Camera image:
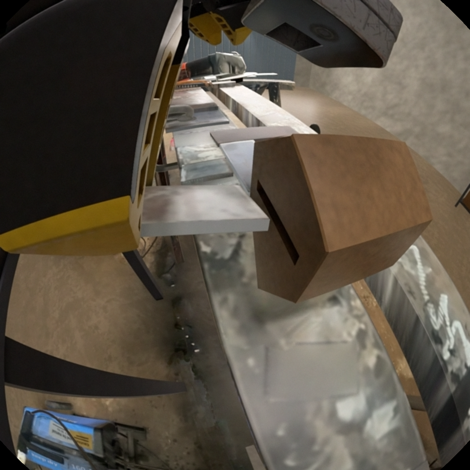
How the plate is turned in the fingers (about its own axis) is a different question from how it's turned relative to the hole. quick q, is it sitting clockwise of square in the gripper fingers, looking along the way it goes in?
no

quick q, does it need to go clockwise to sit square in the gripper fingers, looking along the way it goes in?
yes

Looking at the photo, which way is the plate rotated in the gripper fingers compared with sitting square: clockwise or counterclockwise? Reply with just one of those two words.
counterclockwise

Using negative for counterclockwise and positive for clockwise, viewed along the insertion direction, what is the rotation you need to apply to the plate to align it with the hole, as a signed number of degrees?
+20°

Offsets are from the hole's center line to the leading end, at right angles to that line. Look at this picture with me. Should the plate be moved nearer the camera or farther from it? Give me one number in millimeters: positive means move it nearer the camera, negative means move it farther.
+11.6 mm

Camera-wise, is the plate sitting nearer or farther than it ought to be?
farther

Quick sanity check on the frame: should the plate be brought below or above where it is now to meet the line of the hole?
Below

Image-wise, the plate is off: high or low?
High

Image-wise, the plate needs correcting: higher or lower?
Lower

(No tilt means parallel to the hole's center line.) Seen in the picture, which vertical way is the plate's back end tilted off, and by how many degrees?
Up, 8°

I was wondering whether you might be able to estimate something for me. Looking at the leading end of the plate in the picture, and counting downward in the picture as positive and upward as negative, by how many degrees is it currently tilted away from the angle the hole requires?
+8°

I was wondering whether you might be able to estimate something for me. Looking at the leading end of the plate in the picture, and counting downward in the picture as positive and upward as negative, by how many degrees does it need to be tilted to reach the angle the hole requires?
-8°

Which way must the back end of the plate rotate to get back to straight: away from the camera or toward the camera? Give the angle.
Away from the camera, 5°

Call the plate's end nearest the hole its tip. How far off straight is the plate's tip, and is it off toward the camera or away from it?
5°, away from the camera
